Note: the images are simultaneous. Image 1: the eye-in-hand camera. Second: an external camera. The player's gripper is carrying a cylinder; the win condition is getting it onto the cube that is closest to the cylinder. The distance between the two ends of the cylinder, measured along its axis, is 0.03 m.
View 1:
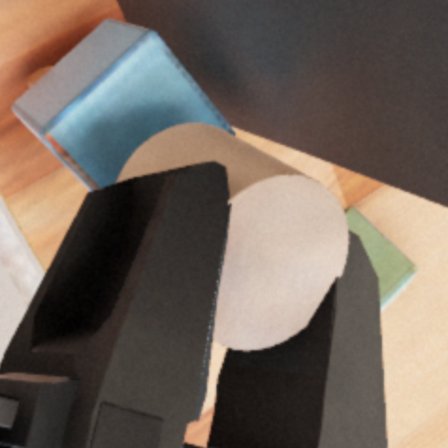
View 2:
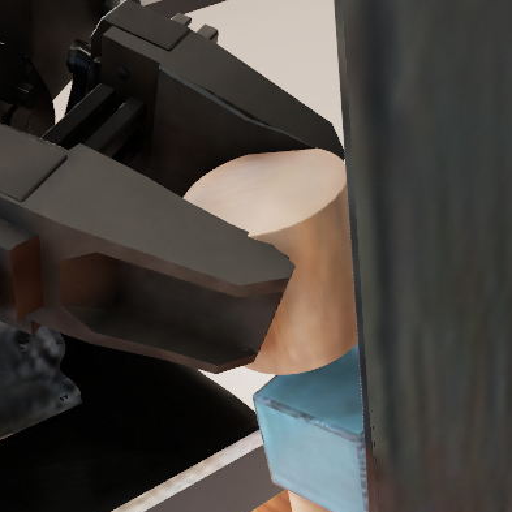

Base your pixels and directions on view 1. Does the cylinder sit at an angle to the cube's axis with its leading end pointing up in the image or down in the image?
up
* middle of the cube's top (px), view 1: (145, 135)
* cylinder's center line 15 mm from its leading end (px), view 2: (280, 261)
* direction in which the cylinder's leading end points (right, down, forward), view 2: [0.23, 0.68, 0.70]
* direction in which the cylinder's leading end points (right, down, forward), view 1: [-0.49, -0.30, 0.82]
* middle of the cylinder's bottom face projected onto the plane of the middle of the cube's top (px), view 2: (307, 389)
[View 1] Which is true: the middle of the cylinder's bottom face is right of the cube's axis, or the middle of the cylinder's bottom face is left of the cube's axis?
right
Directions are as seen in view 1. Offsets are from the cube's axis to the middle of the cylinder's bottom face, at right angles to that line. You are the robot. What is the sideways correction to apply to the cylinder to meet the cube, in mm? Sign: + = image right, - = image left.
-1.2 mm
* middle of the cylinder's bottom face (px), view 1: (184, 199)
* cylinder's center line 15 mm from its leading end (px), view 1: (225, 229)
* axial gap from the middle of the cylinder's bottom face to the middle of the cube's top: 16.7 mm
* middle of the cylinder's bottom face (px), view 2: (296, 324)
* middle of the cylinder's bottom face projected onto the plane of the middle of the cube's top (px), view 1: (151, 176)
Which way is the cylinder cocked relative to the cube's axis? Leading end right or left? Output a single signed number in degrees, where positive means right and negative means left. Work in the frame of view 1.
-4.5
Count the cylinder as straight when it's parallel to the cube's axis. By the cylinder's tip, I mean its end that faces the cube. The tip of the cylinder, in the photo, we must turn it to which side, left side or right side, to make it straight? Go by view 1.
right
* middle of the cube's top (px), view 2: (344, 376)
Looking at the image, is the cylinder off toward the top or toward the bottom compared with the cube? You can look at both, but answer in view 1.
It's off toward the bottom of the image.
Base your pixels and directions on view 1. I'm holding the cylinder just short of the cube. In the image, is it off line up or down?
down
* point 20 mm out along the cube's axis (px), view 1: (184, 159)
